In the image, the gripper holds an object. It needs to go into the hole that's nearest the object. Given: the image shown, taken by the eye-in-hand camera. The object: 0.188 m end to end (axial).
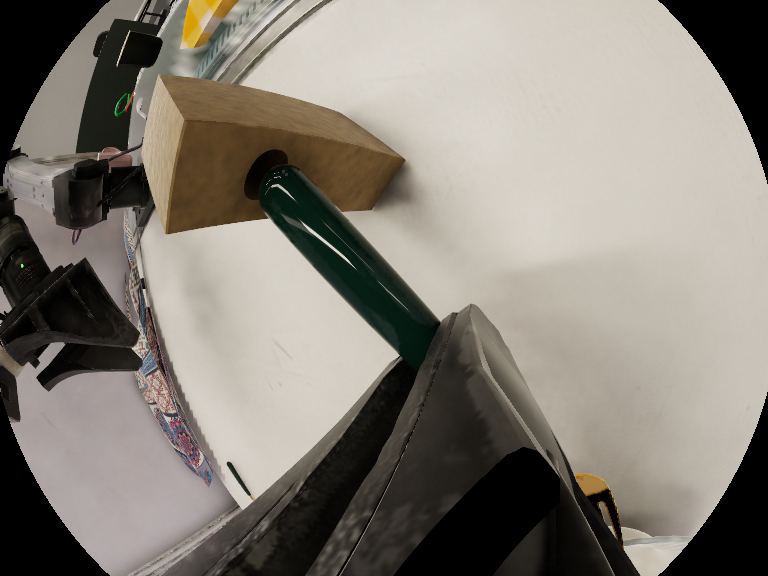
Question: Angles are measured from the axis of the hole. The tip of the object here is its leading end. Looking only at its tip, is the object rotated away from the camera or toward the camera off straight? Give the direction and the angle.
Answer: Toward the camera, 11°
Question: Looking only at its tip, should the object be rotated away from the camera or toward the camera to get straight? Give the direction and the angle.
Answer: Away from the camera, 11°
